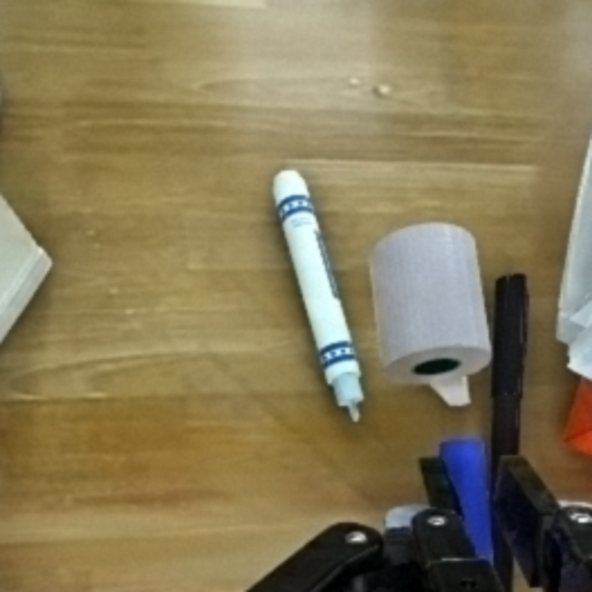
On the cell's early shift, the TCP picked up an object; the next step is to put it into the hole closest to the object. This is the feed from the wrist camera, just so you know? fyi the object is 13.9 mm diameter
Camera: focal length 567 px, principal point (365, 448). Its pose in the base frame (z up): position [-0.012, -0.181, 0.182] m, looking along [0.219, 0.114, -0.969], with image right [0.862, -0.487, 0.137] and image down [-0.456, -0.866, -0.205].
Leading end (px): (460, 442)
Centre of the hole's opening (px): (436, 367)
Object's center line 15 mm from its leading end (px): (464, 491)
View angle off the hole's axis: 72°
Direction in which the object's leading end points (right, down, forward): [-0.04, -0.98, 0.20]
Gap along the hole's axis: 27.5 mm
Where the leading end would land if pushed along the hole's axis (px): (449, 358)
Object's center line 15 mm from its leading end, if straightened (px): (467, 491)

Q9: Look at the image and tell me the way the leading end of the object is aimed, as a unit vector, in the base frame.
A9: [0.45, 0.89, 0.01]

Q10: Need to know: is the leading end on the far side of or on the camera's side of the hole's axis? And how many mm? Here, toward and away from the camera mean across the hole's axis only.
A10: Can't tell exactly from this view: somewhere between 15.0 mm to the camera's side and 4.0 mm to the camera's side. A closer look or another angle would help.

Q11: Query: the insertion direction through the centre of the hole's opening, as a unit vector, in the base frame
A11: [0.40, 0.92, 0.00]

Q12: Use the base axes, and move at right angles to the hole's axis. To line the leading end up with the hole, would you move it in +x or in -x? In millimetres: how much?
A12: -x, 2.0 mm

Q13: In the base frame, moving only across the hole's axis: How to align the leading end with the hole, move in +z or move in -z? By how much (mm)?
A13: -z, 7.6 mm

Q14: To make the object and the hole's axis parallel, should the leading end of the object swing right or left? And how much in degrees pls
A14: Left, 3°
